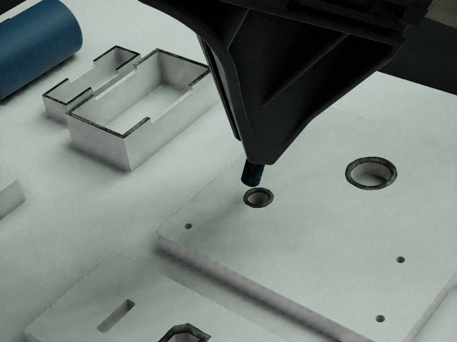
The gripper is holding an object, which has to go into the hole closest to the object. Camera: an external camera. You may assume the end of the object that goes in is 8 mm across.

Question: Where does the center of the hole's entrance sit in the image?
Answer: x=257, y=197
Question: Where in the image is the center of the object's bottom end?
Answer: x=250, y=181
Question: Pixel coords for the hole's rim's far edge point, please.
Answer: x=257, y=190
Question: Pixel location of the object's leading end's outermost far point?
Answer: x=249, y=174
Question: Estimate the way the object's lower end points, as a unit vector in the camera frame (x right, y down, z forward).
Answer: [-0.19, 0.74, 0.65]
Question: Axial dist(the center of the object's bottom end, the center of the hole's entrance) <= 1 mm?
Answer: No
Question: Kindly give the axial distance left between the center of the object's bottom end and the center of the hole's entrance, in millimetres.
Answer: 7.6
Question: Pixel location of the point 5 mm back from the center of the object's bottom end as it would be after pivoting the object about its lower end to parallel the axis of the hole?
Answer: x=249, y=171
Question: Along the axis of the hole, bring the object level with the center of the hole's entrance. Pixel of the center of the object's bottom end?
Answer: x=251, y=194
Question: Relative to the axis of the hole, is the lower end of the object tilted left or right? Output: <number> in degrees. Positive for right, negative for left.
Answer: -17
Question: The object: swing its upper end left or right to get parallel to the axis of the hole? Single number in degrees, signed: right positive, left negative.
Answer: -17
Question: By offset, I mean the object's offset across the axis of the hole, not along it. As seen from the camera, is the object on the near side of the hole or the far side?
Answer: far
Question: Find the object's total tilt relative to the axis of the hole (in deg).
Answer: 17
